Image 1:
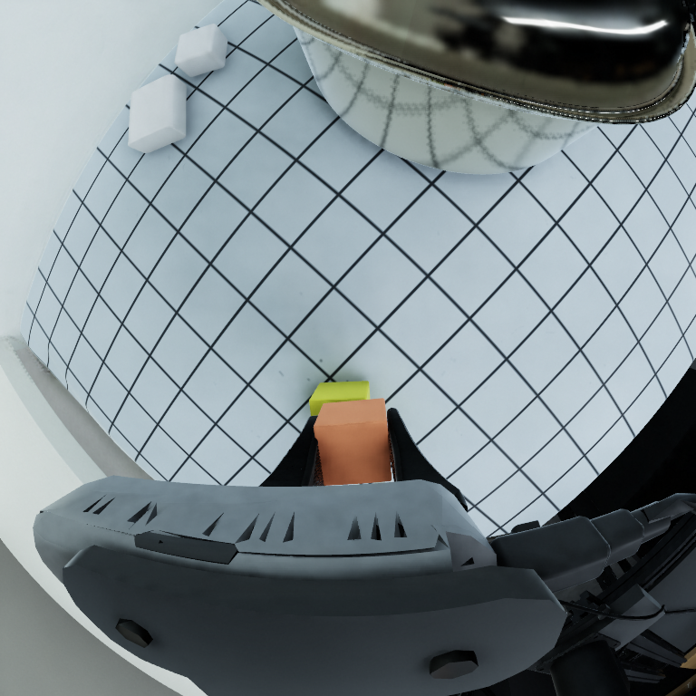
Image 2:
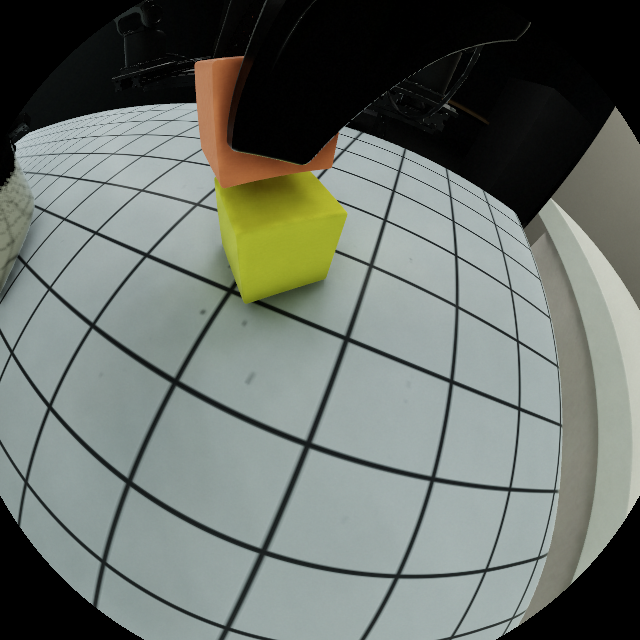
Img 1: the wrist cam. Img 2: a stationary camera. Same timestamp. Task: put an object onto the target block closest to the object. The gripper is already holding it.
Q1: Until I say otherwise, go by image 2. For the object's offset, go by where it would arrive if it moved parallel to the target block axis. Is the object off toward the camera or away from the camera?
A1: away from the camera
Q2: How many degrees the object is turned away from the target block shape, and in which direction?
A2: 2.5° counterclockwise
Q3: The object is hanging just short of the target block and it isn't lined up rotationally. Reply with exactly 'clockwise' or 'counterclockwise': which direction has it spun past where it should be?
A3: counterclockwise
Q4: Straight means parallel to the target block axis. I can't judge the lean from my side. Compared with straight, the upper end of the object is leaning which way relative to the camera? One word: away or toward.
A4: away
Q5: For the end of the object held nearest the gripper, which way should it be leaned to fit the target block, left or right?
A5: right
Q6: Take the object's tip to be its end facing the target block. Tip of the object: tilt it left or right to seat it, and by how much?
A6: Left by 2.5°
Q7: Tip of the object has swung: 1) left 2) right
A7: 2
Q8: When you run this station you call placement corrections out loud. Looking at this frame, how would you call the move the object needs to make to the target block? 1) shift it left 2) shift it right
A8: 2
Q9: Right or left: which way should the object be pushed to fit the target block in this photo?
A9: It should be pushed to the right.
